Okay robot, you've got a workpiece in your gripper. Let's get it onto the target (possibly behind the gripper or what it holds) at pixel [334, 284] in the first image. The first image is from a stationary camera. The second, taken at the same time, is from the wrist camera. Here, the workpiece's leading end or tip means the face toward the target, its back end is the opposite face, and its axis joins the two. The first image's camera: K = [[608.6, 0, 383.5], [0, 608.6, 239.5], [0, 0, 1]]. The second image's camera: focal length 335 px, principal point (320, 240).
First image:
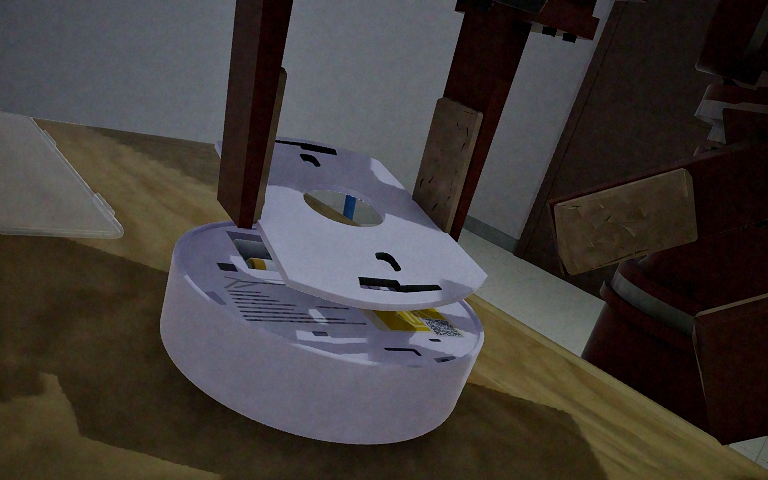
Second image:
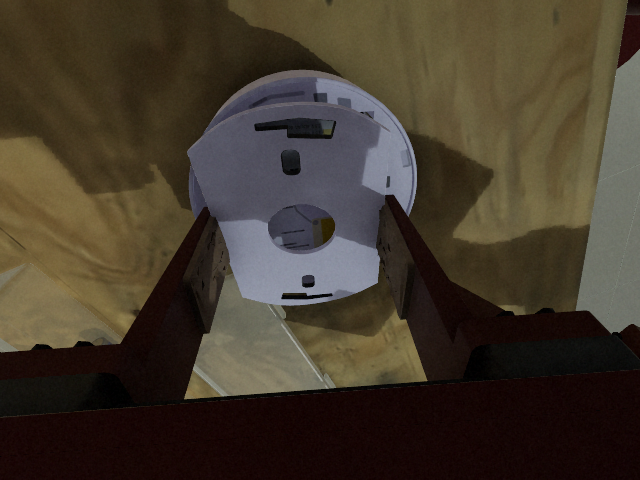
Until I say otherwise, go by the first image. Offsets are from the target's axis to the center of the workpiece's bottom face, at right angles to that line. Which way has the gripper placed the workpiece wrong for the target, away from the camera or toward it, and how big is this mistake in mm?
Toward the camera, 1.5 mm.
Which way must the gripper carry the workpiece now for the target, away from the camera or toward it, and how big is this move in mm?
Away from the camera, 1.5 mm.
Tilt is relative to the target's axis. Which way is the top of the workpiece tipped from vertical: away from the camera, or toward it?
toward
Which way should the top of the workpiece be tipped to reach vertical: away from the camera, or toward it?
away
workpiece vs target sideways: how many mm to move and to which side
4.6 mm, right
